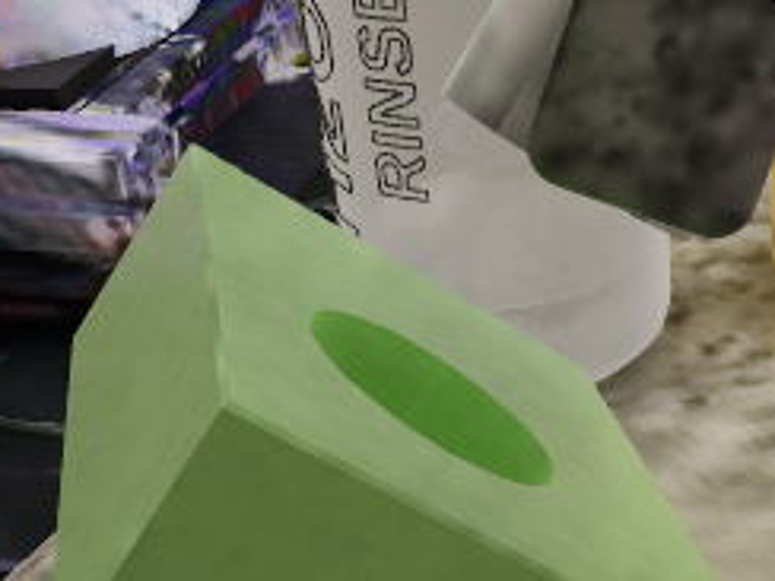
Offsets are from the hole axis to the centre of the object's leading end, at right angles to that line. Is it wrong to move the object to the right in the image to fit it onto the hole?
No
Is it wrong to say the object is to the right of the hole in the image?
Yes
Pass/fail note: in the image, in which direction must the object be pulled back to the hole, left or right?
Right
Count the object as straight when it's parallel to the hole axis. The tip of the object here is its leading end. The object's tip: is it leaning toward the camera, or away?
toward
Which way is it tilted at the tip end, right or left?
right
